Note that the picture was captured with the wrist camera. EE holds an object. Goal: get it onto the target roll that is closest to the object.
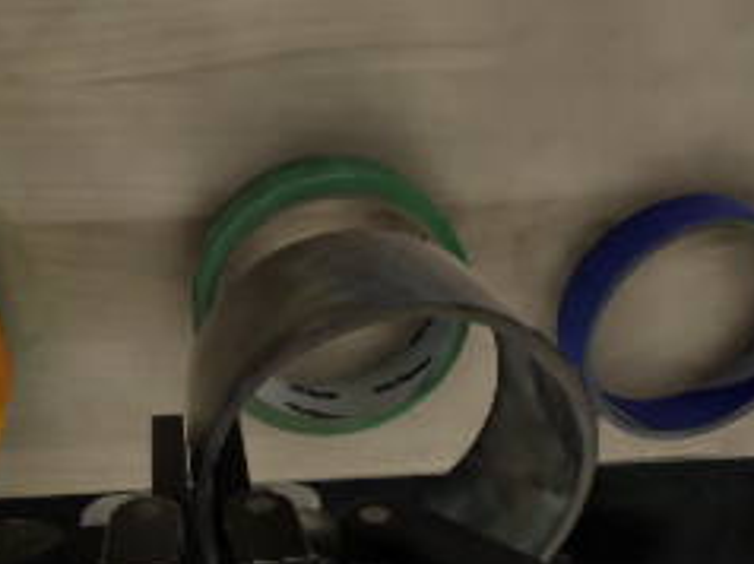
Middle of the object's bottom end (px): (346, 389)
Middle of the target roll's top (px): (334, 317)
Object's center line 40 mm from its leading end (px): (386, 474)
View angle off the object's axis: 28.6°
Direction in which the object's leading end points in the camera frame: [-0.14, -0.49, 0.86]
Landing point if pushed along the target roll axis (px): (310, 278)
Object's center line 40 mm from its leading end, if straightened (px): (374, 481)
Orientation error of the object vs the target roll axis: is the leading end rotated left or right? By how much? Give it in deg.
Left, 3.9°
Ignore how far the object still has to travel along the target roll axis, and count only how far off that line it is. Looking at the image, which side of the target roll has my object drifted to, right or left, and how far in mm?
Left, 3 mm
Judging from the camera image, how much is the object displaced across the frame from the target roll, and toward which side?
3 mm toward the left
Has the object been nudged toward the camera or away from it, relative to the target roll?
Toward it
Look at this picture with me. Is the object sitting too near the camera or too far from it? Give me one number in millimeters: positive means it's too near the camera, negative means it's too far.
+16 mm
